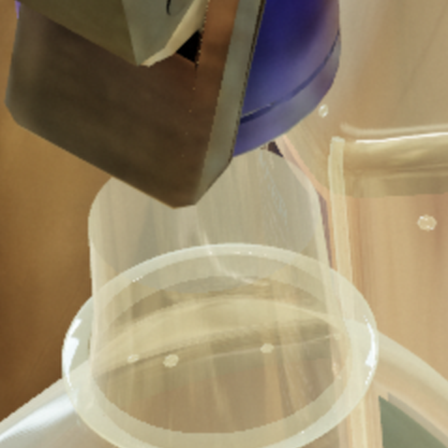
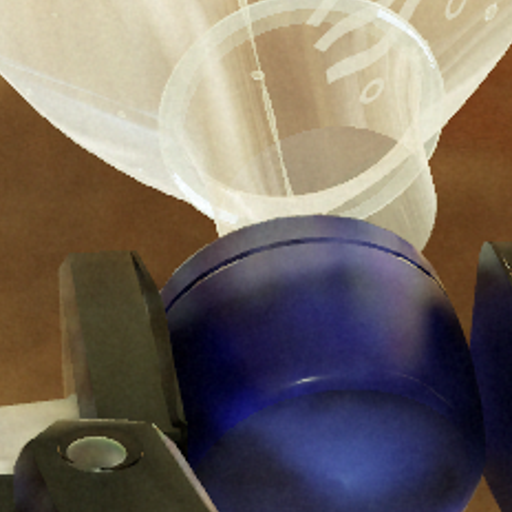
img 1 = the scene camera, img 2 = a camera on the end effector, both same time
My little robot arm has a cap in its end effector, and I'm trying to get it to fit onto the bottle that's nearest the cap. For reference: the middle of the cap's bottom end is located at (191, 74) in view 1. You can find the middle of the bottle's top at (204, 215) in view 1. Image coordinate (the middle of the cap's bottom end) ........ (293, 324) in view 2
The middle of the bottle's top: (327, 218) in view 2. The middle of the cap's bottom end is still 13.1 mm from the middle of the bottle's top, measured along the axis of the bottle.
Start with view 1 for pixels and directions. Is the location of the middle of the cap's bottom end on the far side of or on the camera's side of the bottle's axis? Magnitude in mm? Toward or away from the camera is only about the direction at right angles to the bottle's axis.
Far side, 6 mm

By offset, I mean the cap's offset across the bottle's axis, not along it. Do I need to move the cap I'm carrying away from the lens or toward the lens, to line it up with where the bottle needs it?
I need to move it toward the lens.

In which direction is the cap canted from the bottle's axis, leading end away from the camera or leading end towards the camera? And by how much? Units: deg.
Towards, 1°

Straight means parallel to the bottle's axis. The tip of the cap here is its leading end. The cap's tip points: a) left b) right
b

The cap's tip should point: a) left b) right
a
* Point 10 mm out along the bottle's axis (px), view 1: (195, 139)
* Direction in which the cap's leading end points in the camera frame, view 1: [0.11, 0.76, 0.64]
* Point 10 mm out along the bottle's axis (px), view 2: (343, 277)
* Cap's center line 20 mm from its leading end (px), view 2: (326, 474)
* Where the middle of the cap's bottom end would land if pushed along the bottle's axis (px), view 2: (275, 244)
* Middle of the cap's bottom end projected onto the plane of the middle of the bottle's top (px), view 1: (202, 174)
